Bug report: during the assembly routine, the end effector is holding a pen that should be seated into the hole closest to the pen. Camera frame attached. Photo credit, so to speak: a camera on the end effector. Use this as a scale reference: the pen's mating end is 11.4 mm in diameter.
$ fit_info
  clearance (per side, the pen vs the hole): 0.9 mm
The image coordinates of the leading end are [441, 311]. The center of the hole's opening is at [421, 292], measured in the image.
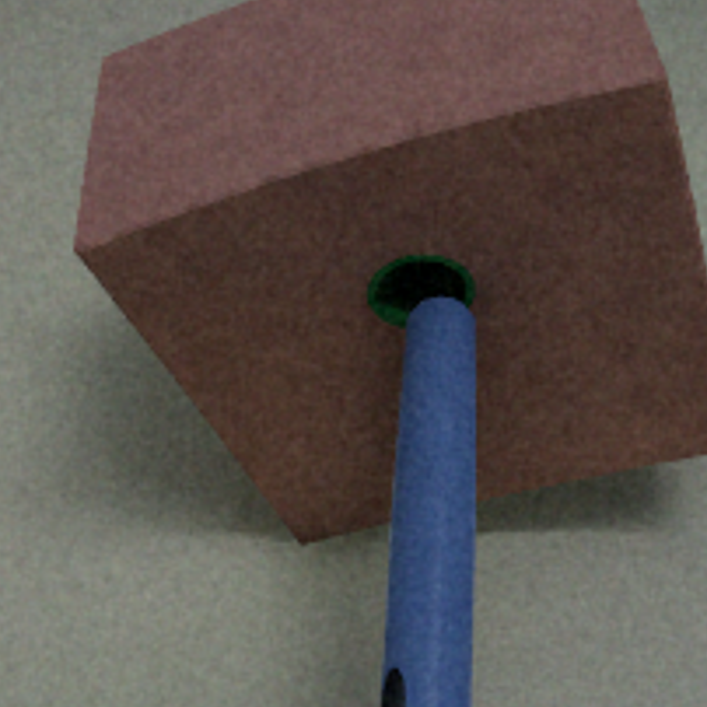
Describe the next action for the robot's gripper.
Swing the pen's rear end 7° to the right and 10° toward the viewer, pivoting on its leading end. Move the pen 2.6 mm to the left and 2.1 mm toward the viewer. Then slide it straight in.
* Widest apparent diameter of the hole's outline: 91 px
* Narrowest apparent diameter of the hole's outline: 63 px
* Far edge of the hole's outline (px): [425, 323]
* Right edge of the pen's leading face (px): [473, 311]
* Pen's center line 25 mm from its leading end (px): [436, 453]
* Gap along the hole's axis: 2.4 mm
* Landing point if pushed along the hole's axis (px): [440, 300]
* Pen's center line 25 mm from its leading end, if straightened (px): [457, 434]
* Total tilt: 13°
